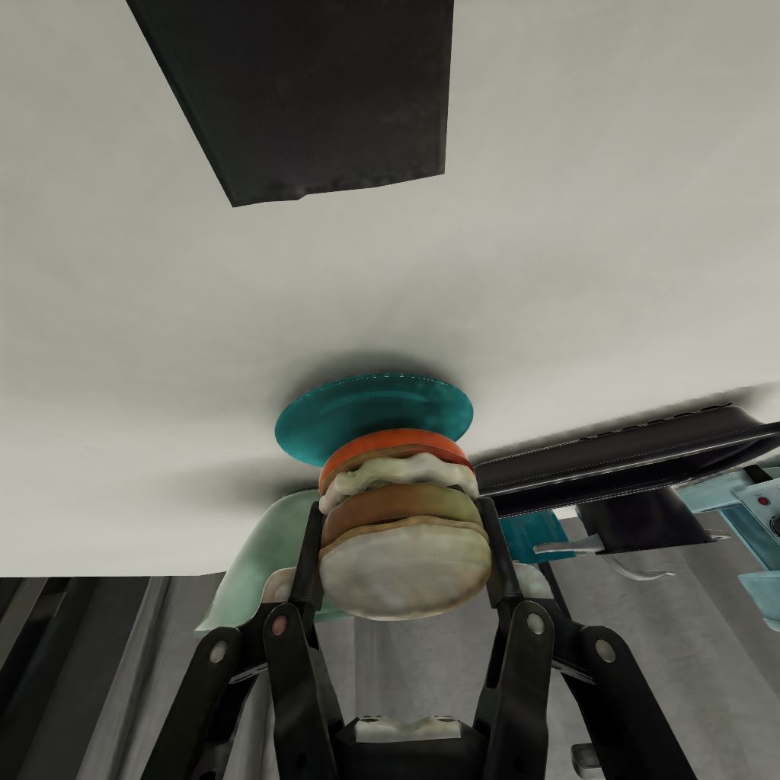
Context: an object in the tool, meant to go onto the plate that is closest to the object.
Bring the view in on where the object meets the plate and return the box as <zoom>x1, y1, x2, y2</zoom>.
<zoom>200, 310, 560, 670</zoom>
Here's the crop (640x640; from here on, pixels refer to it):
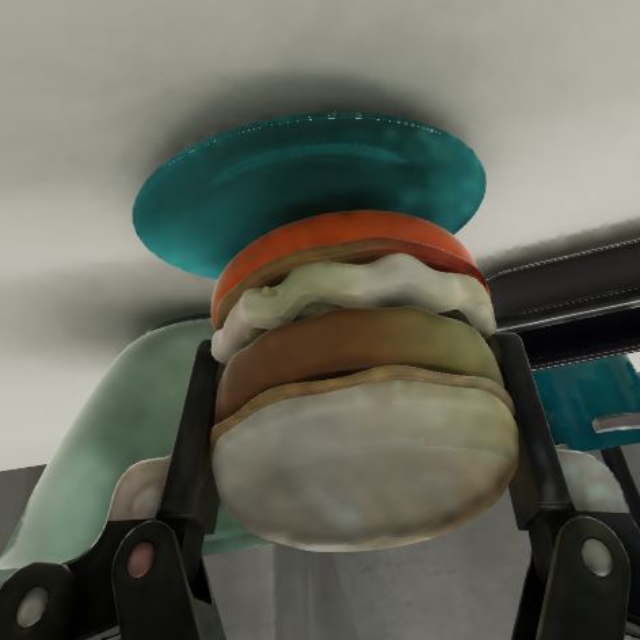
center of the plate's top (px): (316, 225)
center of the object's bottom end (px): (345, 288)
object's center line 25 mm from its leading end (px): (356, 372)
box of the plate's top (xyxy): [130, 116, 486, 286]
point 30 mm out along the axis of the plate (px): (326, 328)
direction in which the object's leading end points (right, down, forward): [-0.10, -0.65, 0.75]
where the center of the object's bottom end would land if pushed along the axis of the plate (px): (338, 239)
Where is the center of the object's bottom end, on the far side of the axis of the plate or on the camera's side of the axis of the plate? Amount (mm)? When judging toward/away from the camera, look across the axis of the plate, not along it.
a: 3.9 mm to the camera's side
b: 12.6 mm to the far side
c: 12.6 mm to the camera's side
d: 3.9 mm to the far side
b
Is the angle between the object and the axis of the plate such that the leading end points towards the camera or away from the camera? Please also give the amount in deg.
13° away
